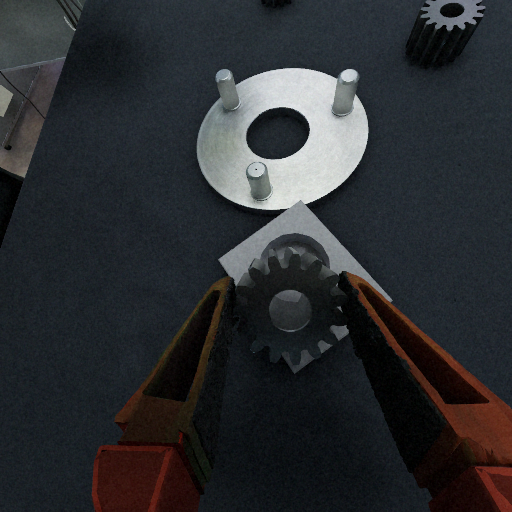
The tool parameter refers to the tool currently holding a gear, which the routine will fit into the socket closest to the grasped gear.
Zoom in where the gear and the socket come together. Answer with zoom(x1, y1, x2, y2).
zoom(160, 160, 400, 400)
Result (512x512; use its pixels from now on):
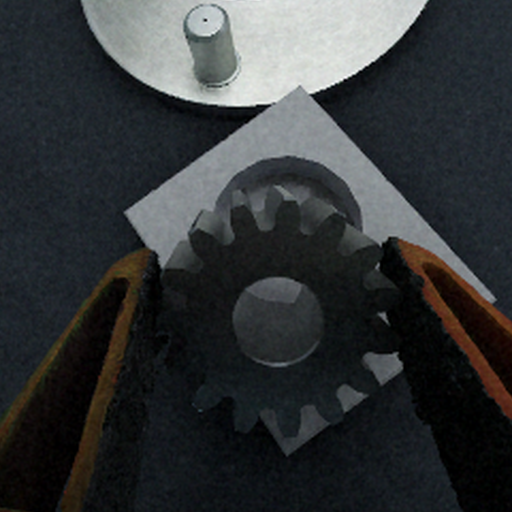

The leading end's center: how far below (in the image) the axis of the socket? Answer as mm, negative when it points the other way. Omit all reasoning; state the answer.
19.4

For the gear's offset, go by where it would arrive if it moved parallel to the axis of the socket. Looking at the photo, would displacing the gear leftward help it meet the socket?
No

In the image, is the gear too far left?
Yes

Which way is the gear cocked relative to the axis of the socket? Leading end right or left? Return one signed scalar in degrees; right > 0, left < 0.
-6

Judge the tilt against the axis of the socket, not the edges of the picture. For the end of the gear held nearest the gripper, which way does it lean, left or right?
right

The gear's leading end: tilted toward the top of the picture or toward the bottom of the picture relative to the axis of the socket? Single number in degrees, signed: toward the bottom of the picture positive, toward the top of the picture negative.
-23

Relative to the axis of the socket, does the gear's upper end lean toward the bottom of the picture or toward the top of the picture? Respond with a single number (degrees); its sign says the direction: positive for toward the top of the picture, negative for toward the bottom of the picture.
-23

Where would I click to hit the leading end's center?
(266, 281)

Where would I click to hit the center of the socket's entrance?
(284, 226)

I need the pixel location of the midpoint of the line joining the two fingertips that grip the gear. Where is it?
(268, 285)

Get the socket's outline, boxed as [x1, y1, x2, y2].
[210, 156, 362, 302]

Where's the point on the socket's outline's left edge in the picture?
(210, 229)

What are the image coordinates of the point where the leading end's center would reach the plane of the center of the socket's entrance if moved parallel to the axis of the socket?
(271, 294)
